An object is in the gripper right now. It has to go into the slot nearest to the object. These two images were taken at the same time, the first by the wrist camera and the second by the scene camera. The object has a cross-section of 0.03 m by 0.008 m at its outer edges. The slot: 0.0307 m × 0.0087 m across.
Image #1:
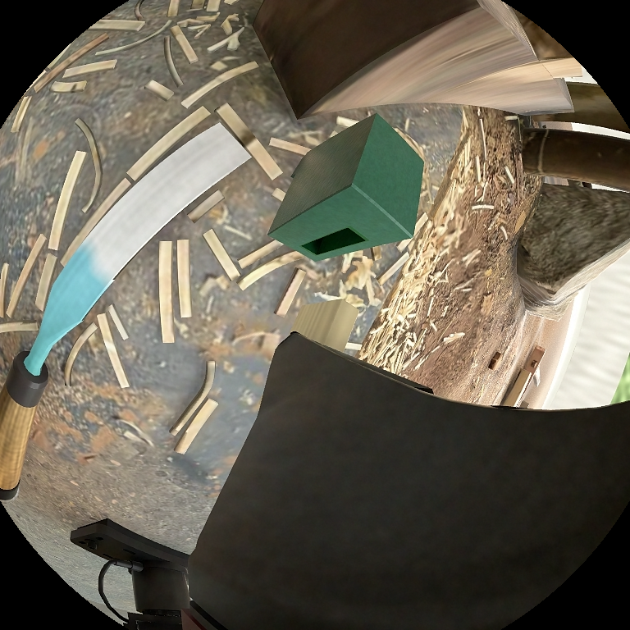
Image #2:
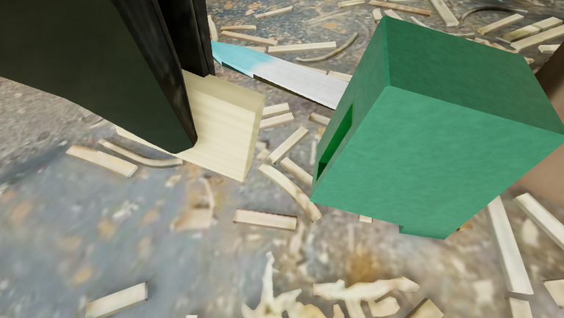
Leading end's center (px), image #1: (327,307)
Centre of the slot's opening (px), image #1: (330,243)
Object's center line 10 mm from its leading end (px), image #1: (317,331)
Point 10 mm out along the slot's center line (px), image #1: (322,266)
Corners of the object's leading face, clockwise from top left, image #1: (301,305), (341,298), (360,310), (317,313)
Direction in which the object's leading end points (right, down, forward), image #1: [0.39, -0.89, 0.24]
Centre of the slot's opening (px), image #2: (332,146)
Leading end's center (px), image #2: (253,144)
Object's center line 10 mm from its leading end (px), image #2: (221,132)
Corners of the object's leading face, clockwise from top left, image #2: (266,95), (251,164), (242,182), (255,113)
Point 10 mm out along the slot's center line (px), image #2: (301,138)
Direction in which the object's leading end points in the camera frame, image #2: [0.93, 0.36, -0.01]
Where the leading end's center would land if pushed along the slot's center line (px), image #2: (330,165)
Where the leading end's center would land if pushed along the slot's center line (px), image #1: (344,251)
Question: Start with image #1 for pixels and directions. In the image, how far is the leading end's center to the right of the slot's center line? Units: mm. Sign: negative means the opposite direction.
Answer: 6.5
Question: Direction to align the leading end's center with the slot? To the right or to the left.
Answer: Left
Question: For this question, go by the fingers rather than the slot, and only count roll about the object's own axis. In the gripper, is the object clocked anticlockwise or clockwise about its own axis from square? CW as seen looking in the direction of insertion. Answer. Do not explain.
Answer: Anticlockwise
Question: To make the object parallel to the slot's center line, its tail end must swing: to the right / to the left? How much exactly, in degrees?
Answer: 5° right
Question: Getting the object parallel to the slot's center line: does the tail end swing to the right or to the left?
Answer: Right
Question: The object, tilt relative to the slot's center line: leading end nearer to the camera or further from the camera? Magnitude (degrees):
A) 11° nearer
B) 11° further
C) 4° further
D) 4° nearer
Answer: C
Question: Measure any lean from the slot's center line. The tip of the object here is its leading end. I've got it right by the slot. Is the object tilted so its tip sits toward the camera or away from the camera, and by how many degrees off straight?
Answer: Tip away from the camera, 4°
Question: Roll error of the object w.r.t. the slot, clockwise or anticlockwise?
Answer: Anticlockwise
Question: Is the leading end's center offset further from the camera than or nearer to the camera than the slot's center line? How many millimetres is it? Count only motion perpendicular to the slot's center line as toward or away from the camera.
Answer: 3.3 mm further
